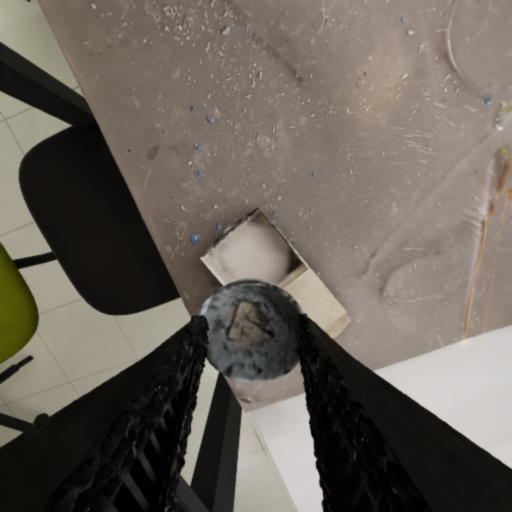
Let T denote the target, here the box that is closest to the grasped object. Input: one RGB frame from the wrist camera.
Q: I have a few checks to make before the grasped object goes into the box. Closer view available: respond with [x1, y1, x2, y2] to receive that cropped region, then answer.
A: [100, 170, 380, 450]
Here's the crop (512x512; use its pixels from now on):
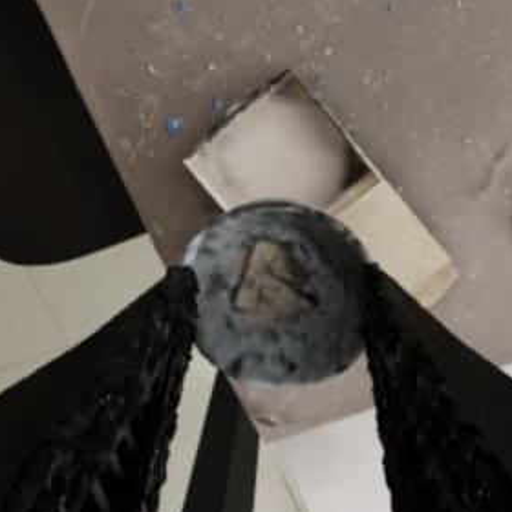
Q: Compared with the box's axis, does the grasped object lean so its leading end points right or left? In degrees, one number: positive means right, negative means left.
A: 0
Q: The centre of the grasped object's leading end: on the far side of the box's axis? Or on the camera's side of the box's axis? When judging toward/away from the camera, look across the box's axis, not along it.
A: far side
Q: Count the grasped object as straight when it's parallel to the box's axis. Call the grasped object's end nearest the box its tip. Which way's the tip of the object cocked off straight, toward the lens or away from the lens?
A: Away
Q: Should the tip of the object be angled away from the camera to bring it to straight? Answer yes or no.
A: no
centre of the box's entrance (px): x=283, y=171
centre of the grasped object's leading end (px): x=277, y=277
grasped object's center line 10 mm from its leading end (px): x=276, y=294
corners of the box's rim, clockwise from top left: x=185, y=161, x=291, y=70, x=381, y=182, x=276, y=262
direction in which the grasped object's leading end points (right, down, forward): [0.01, -0.10, 0.99]
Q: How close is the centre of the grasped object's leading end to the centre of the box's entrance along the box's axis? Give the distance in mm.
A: Can't tell exactly from nearly end-on: roughly 27 to 42 mm. A look from the side would help.
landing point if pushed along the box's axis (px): x=280, y=232
